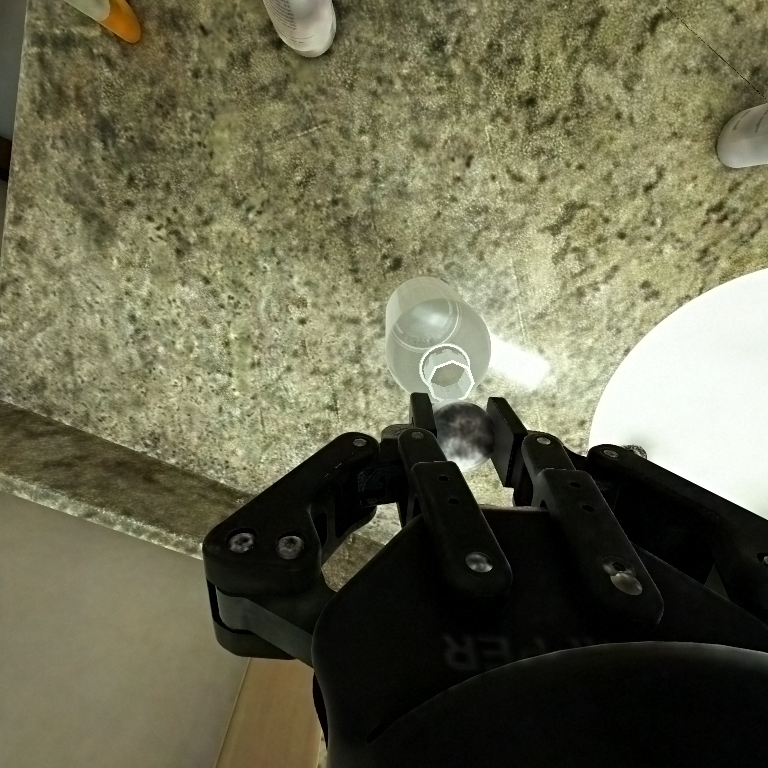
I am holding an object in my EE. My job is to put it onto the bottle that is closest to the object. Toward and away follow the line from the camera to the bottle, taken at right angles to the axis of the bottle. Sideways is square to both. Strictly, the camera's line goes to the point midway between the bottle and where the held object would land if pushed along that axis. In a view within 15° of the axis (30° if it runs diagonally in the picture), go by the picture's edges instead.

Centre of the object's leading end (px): (452, 430)
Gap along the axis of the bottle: 22.1 mm
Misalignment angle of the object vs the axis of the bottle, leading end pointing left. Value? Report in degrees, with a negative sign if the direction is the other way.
8
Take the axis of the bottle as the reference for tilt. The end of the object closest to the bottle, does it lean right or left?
It leans left.
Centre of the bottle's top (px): (450, 382)
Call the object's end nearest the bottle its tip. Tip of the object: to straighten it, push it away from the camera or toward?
Toward
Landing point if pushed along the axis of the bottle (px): (445, 409)
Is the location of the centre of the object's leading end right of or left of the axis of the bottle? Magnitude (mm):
Left, 6.7 mm
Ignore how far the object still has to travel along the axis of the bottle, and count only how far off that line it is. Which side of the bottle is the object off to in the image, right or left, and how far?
Left, 6.7 mm
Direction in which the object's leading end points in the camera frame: [0.00, -0.01, 1.00]
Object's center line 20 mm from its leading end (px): (461, 437)
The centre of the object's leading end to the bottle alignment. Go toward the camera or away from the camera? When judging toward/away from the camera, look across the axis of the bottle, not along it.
Toward
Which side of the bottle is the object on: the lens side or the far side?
the far side
